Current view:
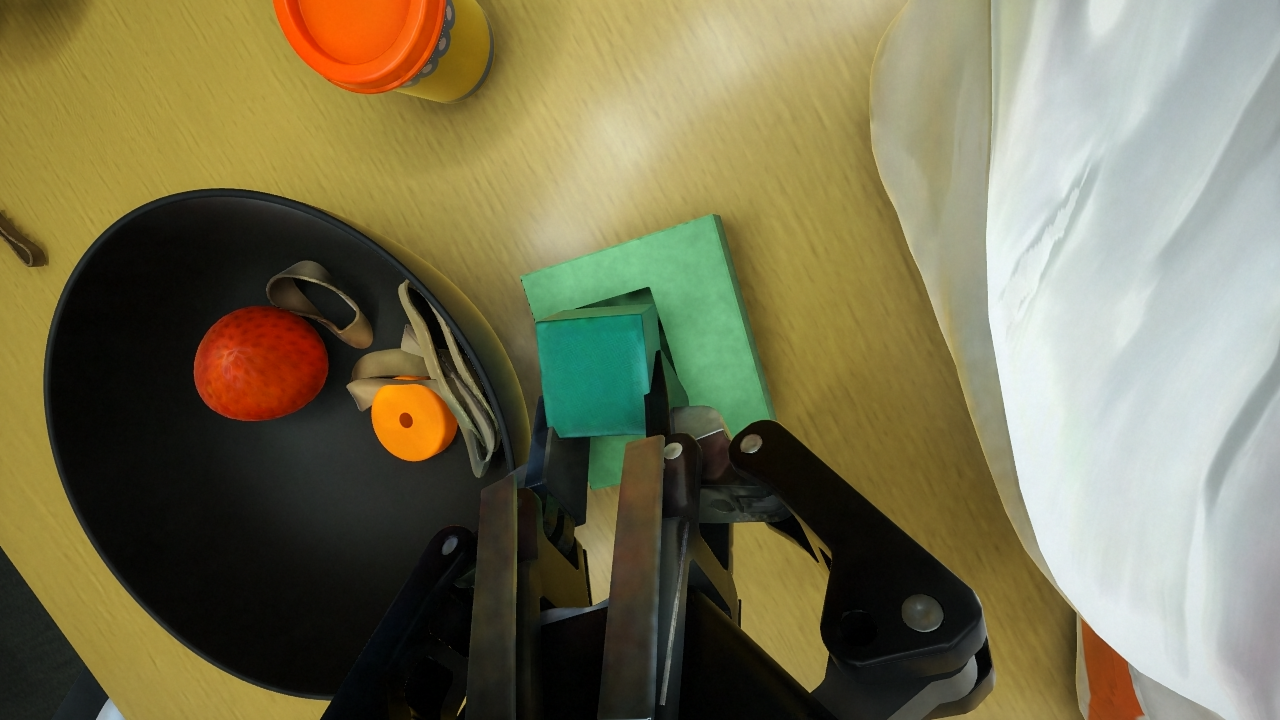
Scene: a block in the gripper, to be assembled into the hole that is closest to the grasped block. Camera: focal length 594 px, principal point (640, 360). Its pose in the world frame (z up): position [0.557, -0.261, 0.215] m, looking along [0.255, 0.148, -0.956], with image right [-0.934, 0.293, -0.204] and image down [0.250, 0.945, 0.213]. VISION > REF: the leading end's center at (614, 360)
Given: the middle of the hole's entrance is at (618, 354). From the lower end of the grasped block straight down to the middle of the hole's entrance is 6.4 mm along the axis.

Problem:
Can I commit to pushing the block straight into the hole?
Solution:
No. Twist the block 12° anticlockwise, as seen from its rear end. Then push it straight in.

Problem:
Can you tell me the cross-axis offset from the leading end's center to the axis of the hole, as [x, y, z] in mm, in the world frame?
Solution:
[0.0, -0.6, 0.0]

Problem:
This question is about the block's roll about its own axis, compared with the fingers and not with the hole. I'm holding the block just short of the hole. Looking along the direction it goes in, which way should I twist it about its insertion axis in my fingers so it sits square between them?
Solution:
Counterclockwise

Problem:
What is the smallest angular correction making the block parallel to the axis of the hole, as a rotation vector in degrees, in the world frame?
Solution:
[0, 0, 0]

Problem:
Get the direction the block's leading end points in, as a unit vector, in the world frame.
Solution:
[0.00, 0.00, -1.00]

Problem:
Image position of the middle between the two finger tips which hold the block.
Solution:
(614, 393)

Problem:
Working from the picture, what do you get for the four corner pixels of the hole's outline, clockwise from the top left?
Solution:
(554, 314), (650, 285), (683, 395), (588, 418)

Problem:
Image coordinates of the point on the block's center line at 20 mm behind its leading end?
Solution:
(596, 375)

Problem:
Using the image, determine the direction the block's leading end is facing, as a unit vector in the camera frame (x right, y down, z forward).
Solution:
[0.21, -0.22, 0.95]

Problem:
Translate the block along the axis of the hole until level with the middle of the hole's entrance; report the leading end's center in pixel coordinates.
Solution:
(618, 356)

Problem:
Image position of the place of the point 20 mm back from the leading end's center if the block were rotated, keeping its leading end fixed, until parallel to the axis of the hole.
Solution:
(596, 375)
